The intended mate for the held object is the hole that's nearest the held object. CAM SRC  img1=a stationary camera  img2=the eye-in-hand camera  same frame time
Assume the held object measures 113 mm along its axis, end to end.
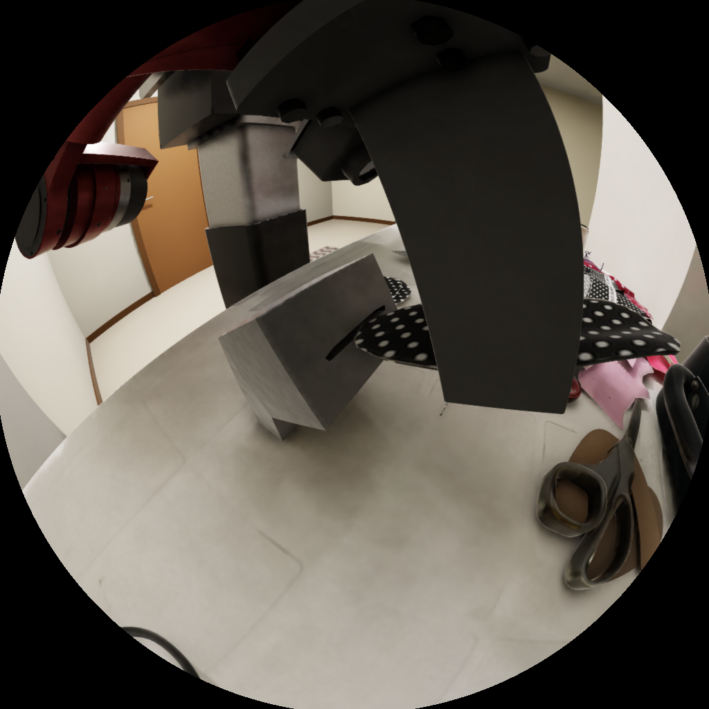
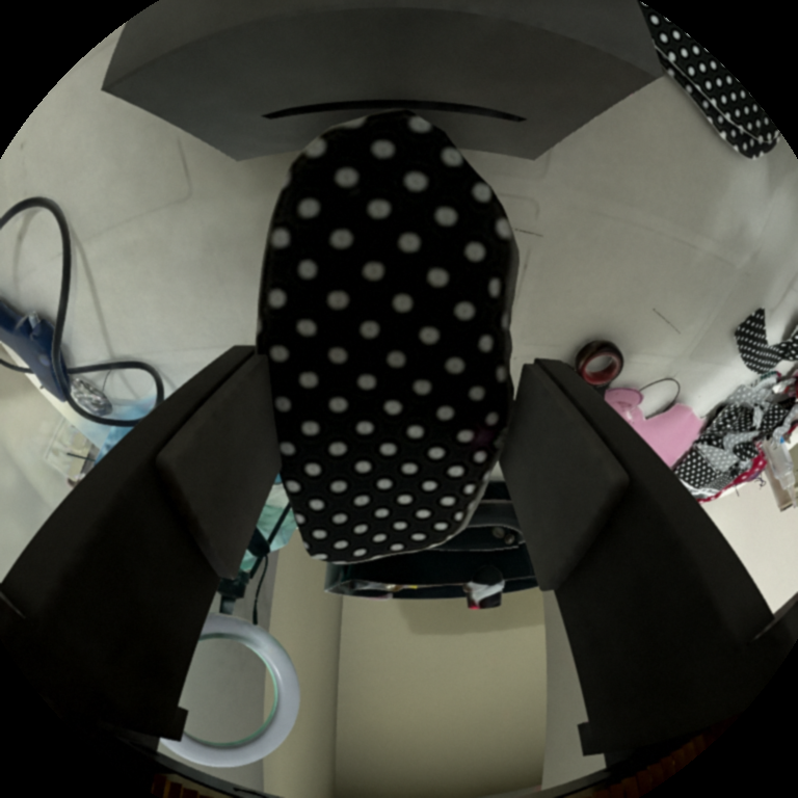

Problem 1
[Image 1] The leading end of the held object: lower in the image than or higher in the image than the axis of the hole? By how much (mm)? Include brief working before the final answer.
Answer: Leading end at (362, 328), hole at (360, 328)
Gap along the axis ≈ 1.3 mm
Pushed straight in, it lands at (359, 328)
Its miss has a component of 0.1 px toward the bottom of the picture
Scale that way ≈ 2.37 px/mm
Offset = 0.1 / 2.37 = 0.0 mm
Answer: 0.0 mm

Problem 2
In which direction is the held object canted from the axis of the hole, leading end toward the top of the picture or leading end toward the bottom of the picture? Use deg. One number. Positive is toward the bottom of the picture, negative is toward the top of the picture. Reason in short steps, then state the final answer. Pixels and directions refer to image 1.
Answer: Leading end at (362, 328)
50 mm back along its center line: (485, 323)
If it were straight, that would be at (482, 306)
The difference has a component of 17.7 px toward the bottom of the picture
At about 3.16 px/mm, that's 17.7 / 3.16 = 5.6 mm
Its back end leans asin(5.6 / 50) = 6° that way, so its leading end points toward the top of the picture
Answer: -6

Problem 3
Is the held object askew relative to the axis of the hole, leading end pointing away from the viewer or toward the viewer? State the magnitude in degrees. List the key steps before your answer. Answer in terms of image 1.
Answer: Leading end at (362, 328)
50 mm back along its center line: (485, 323)
If it were straight, that would be at (482, 306)
The difference has a component of 1.0 px away from the viewer
At about 0.61 px/mm, that's 1.0 / 0.61 = 1.6 mm
Its back end leans asin(1.6 / 50) = 2° that way, so its leading end points toward the viewer
Answer: Toward, 2°

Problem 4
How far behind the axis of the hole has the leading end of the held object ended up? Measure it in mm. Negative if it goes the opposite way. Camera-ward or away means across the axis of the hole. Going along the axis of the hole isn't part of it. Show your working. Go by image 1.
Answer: Image 1: leading end at (362, 328), hole at (360, 328)
Image 2: leading end at (393, 109), hole at (394, 104)
Let g be the gap along the axis, d the offset away from image 1's camera, and s the offset downward in image 1
s ≈ 0.0 mm
In image 1 it looks 0.9 mm out along the axis: 0.76 g + 0.64 d = 0.9
In image 2 it looks -0.1 mm across the axis (right is positive): 0.94 d - 0.35 s = -0.1
Solving: g = 1.3 mm, d = -0.1 mm
Answer: -0.1
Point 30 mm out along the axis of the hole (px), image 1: (424, 316)
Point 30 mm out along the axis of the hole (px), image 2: (390, 264)
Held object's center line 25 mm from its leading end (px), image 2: (389, 242)
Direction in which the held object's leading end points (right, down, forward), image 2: [0.03, -0.88, -0.48]
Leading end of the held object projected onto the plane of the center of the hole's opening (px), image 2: (393, 104)

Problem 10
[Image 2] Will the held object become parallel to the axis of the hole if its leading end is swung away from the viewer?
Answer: Yes

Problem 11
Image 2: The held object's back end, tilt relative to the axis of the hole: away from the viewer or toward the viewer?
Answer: Away
